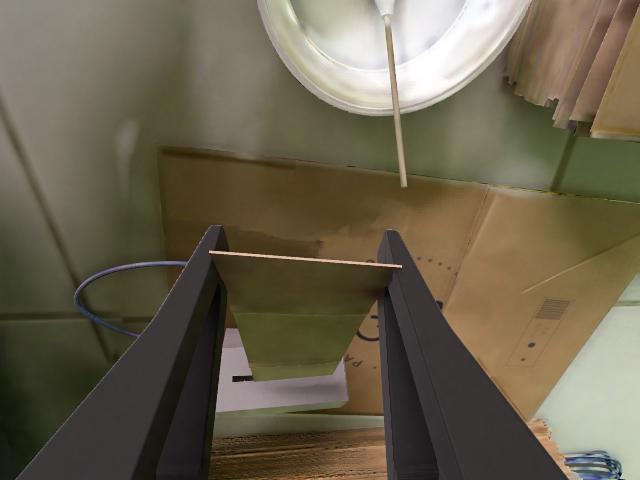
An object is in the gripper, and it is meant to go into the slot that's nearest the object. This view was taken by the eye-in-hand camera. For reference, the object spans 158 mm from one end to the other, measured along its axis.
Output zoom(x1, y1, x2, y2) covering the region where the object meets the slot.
zoom(210, 260, 390, 440)
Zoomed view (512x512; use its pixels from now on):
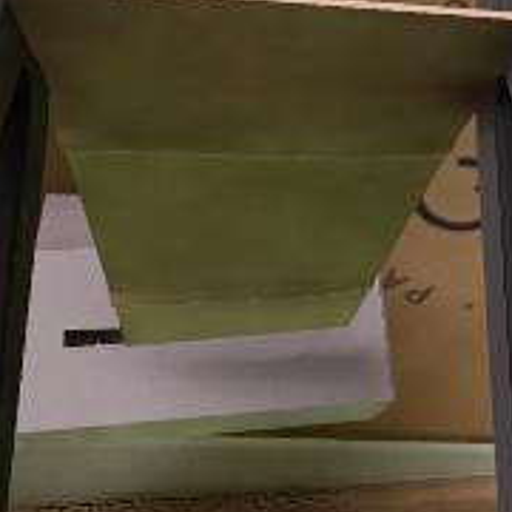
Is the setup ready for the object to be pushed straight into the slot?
No. Tilt the object's tail end 4 deg right, pivoting on its leading end. Move the object 12.2 mm left and 3.8 mm up in the image. Then slide it straight in.
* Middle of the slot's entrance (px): [176, 330]
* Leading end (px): [238, 335]
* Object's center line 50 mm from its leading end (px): [244, 279]
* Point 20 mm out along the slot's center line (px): [179, 310]
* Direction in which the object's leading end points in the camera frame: [-0.07, 0.48, 0.88]
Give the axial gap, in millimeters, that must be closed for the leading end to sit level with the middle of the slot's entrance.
Unclear from nearly end-on: probably 0 to 26 mm. A side view would settle it.
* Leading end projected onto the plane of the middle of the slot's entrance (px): [232, 350]
